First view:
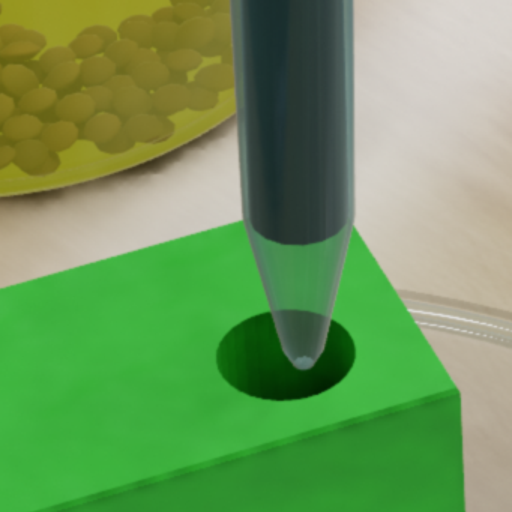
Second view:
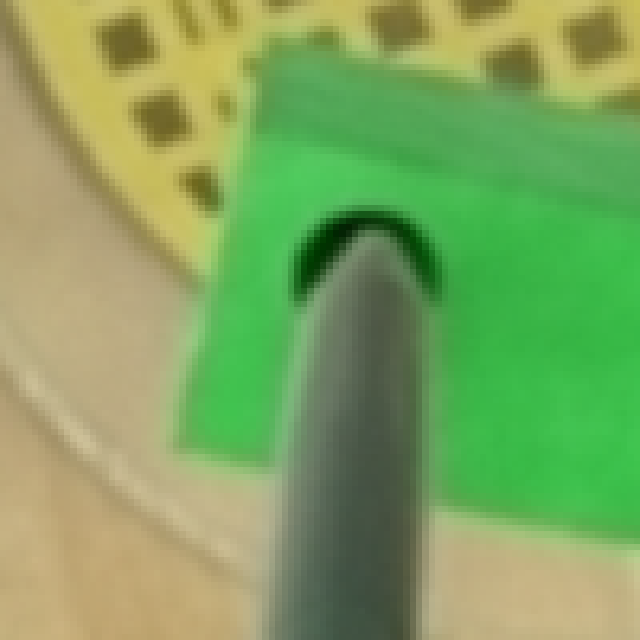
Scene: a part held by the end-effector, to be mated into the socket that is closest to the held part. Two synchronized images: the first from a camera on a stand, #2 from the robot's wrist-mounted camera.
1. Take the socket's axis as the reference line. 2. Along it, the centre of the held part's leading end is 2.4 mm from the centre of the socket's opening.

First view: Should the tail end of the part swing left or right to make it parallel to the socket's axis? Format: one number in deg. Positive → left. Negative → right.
1

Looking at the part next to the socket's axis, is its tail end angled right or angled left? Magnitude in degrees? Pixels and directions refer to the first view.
1° right

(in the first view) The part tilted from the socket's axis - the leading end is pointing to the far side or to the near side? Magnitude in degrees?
1° to the near side

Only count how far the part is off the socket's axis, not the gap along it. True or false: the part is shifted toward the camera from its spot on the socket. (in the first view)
True

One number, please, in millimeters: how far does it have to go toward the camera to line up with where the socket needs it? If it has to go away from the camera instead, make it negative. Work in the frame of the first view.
-4.2 mm
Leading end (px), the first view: x=303, y=363
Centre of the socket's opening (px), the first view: x=285, y=354
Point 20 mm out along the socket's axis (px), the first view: x=274, y=193
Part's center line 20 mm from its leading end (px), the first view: x=298, y=197
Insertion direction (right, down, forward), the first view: [0.08, 0.75, 0.66]
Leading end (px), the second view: x=376, y=243
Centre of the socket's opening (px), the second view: x=367, y=279
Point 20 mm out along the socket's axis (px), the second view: x=365, y=371
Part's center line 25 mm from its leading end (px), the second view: x=365, y=359
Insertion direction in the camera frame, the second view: [-0.06, -0.22, 0.97]
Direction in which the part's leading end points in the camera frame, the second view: [-0.03, -0.22, 0.97]
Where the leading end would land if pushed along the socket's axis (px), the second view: x=376, y=233
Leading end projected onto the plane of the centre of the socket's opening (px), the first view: x=305, y=382

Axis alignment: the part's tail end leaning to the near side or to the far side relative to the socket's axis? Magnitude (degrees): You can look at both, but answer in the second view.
0°
